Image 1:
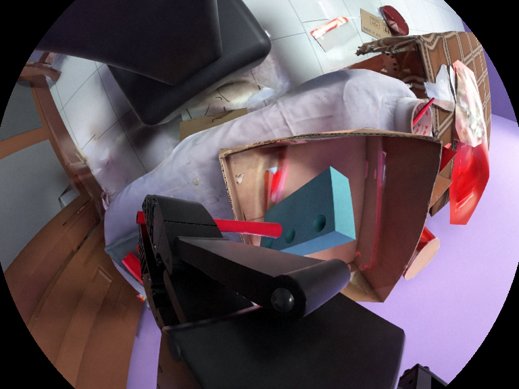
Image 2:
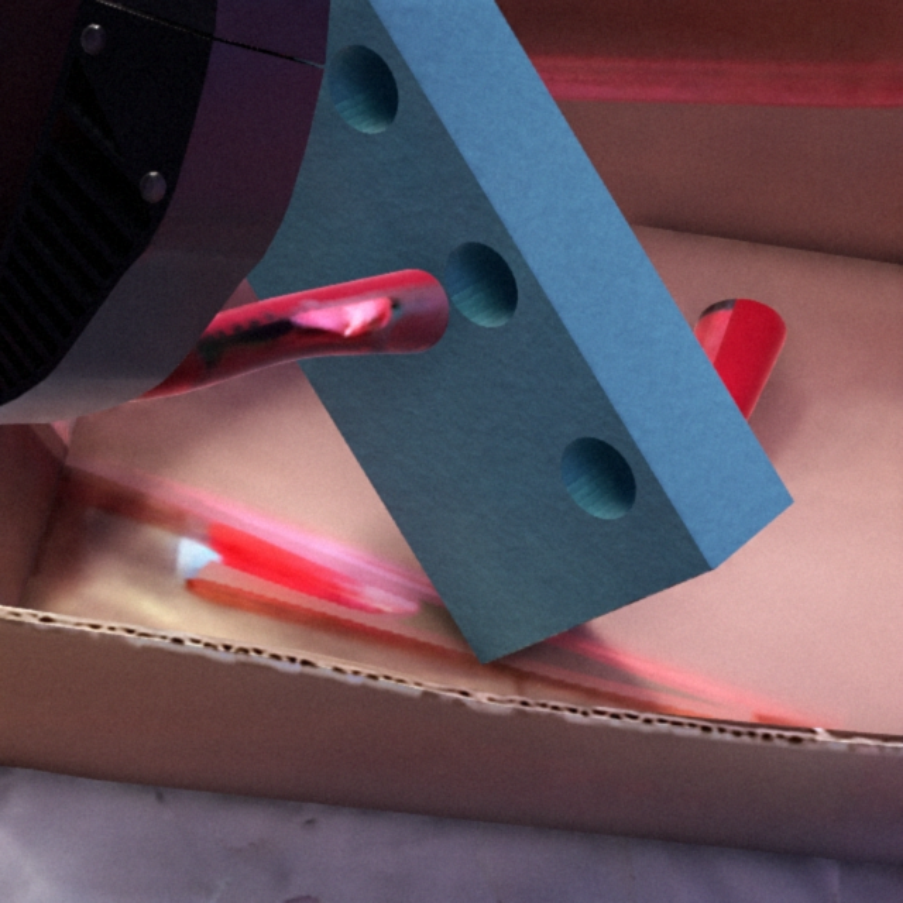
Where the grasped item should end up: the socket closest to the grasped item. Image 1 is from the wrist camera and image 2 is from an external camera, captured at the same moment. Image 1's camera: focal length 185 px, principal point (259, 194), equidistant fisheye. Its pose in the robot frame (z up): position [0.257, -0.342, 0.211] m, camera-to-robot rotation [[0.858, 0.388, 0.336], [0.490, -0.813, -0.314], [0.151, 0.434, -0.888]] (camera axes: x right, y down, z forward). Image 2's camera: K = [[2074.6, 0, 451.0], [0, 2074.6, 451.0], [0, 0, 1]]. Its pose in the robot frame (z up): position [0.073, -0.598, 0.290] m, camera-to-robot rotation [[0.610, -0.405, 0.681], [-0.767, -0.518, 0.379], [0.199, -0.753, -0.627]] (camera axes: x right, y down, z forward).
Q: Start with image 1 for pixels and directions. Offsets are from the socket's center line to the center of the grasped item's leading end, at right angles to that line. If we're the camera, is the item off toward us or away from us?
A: toward us

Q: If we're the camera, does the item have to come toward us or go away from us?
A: away from us

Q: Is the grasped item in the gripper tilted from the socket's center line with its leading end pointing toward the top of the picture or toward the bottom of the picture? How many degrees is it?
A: 12° up

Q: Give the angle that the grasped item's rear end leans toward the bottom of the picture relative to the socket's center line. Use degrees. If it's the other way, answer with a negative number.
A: +12

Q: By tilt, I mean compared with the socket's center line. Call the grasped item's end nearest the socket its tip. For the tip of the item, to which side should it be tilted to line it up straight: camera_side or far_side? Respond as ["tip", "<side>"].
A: ["tip", "camera_side"]
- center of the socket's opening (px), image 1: (290, 236)
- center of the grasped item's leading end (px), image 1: (276, 230)
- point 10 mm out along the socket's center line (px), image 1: (283, 233)
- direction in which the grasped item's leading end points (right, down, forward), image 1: [0.76, 0.17, 0.62]
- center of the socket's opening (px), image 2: (480, 284)
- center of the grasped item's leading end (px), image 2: (413, 311)
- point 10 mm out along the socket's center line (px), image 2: (450, 302)
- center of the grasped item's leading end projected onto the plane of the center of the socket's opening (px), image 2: (477, 274)
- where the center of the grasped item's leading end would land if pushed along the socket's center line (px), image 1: (291, 235)
